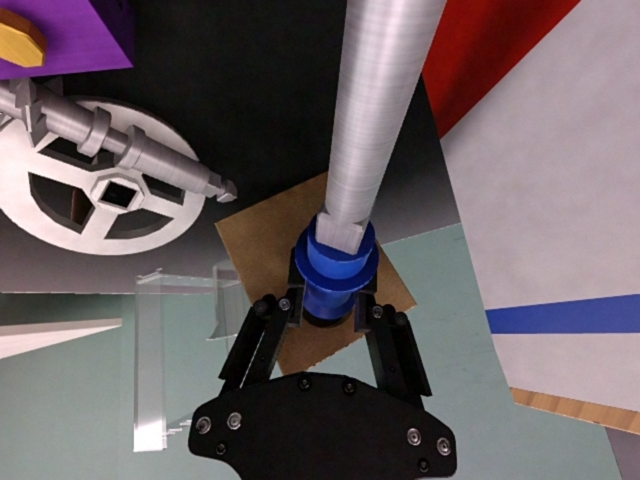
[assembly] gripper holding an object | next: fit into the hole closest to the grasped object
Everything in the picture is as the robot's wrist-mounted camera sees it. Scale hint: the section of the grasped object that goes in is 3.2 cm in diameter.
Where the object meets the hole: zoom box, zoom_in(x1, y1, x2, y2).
zoom_in(140, 100, 480, 440)
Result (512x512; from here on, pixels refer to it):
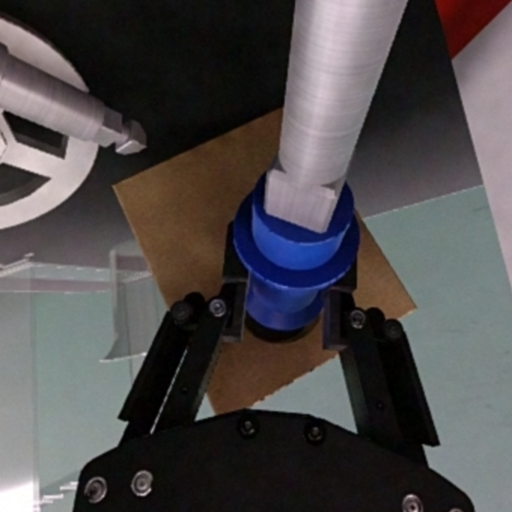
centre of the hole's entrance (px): [279, 295]
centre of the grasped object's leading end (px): [283, 286]
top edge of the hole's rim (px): [279, 250]
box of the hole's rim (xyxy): [233, 250, 325, 344]
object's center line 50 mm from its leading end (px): [299, 219]
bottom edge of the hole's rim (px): [279, 344]
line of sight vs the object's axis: 20°
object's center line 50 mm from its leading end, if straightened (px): [294, 263]
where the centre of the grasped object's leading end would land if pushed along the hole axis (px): [282, 288]
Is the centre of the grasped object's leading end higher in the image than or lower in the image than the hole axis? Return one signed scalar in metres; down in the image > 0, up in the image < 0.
-0.003
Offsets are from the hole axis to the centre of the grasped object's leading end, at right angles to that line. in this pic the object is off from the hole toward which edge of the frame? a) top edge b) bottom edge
a
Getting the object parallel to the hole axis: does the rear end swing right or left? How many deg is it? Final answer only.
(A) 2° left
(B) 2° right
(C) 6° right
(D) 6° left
A
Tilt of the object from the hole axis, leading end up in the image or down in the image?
down
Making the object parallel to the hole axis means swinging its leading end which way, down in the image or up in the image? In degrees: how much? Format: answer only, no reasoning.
up, 14°
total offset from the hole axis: 0.003 m
